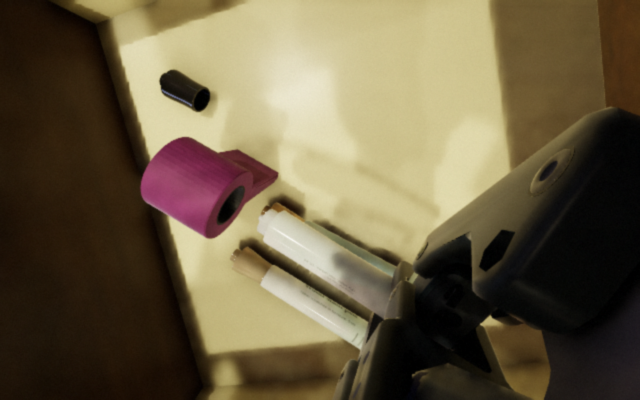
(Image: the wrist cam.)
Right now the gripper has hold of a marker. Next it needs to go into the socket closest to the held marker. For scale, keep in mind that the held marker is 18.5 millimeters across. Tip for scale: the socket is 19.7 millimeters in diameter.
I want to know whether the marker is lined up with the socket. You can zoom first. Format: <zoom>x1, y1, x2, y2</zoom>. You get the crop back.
<zoom>170, 130, 390, 350</zoom>
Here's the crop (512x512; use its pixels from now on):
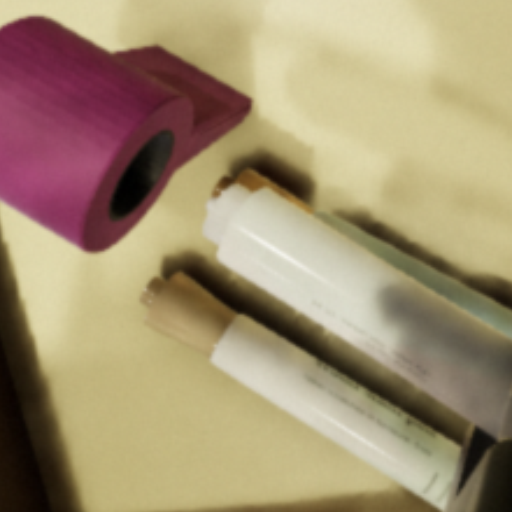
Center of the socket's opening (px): [142, 175]
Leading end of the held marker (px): [208, 201]
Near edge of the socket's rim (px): [128, 167]
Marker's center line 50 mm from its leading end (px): [409, 327]
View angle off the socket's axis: 72°
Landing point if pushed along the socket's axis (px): [157, 172]
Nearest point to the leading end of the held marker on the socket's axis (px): [196, 206]
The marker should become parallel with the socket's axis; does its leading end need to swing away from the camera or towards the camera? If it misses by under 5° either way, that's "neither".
Towards
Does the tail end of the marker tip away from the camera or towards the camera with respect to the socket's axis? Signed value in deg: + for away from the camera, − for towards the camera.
-9
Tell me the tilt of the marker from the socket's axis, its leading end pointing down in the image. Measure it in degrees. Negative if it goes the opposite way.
-2
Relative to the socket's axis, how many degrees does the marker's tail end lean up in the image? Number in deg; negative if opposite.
-2
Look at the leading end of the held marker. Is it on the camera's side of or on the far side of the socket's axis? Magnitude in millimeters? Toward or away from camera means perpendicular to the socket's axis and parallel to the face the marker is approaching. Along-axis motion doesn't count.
Far side, 6.8 mm
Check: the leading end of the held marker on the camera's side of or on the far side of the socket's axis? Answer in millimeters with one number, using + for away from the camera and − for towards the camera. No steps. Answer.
6.8
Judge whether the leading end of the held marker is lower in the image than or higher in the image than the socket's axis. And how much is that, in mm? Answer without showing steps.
Higher, 2.1 mm
